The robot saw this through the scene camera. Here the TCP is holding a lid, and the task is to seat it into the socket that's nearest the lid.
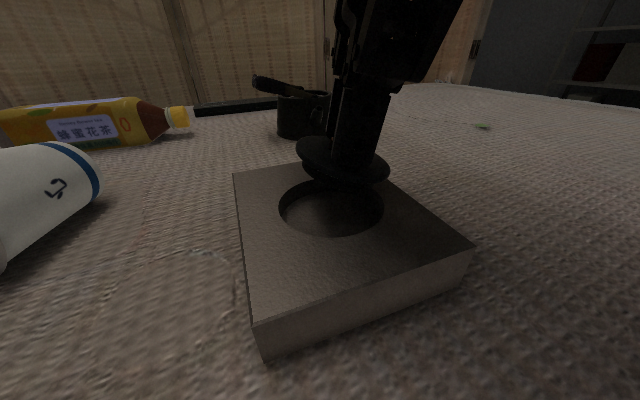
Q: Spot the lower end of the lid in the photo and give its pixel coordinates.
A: (338,171)
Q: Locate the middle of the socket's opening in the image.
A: (330,202)
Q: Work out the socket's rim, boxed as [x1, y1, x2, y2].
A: [278, 177, 384, 237]
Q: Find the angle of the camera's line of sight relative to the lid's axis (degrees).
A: 67
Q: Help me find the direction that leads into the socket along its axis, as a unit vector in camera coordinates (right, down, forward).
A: [0.03, 0.84, 0.55]
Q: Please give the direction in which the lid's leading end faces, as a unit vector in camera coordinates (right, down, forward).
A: [-0.25, 0.82, 0.51]
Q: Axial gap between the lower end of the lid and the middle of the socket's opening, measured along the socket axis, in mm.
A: 10.1 mm
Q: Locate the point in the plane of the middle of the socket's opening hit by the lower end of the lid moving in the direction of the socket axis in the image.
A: (338,185)
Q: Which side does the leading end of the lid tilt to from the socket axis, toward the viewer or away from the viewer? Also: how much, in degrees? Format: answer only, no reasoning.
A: 2° toward
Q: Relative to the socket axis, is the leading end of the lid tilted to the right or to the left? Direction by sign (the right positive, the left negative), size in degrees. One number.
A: -16
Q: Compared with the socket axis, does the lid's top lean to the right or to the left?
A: right
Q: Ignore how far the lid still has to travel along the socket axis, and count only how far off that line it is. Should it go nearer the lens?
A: Yes
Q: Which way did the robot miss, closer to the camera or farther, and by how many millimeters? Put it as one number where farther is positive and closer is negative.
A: +20.4 mm
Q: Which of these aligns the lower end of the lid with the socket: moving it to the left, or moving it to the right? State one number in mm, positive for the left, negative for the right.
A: +4.6
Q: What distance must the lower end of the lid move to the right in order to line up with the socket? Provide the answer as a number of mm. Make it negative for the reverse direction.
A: -4.6
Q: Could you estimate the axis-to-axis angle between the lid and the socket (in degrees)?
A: 16
